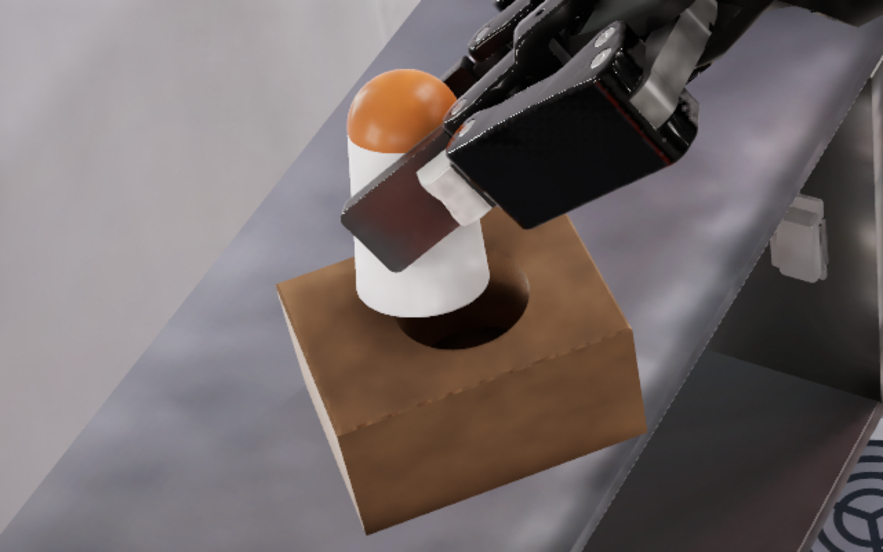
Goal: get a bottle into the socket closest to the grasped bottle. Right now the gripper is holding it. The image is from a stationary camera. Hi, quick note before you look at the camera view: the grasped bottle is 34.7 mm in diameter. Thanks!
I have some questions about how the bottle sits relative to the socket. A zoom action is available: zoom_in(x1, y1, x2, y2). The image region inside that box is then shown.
zoom_in(220, 0, 690, 470)
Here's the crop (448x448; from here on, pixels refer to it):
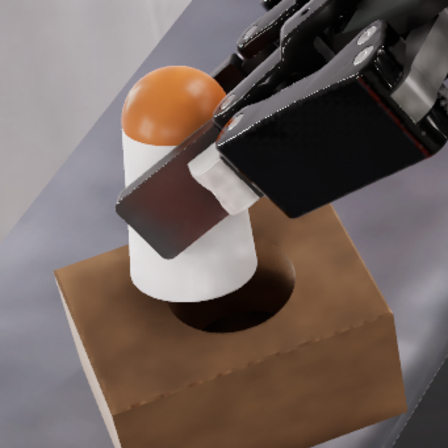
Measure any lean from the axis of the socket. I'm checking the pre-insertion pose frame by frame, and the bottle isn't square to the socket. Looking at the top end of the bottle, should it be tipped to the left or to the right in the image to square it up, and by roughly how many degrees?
To the left, about 5.8°
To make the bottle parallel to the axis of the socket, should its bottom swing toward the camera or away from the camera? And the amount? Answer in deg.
away, 14.5°
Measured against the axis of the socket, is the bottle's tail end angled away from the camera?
yes
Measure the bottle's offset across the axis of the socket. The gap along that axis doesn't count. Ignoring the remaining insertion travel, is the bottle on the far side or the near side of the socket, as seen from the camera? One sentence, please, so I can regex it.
It is on the far side.
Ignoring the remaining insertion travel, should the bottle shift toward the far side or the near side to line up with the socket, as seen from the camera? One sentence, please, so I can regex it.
It should shift toward the near side.
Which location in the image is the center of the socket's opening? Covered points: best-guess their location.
(230,283)
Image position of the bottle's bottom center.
(194,269)
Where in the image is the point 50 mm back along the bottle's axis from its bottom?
(175,106)
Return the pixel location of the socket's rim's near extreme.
(241,330)
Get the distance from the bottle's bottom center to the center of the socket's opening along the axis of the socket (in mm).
4.9 mm
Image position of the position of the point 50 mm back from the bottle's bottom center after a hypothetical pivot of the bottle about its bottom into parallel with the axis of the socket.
(162,136)
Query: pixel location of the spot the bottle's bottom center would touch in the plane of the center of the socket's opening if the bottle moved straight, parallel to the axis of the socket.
(197,281)
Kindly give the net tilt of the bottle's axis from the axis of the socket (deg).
15.6°
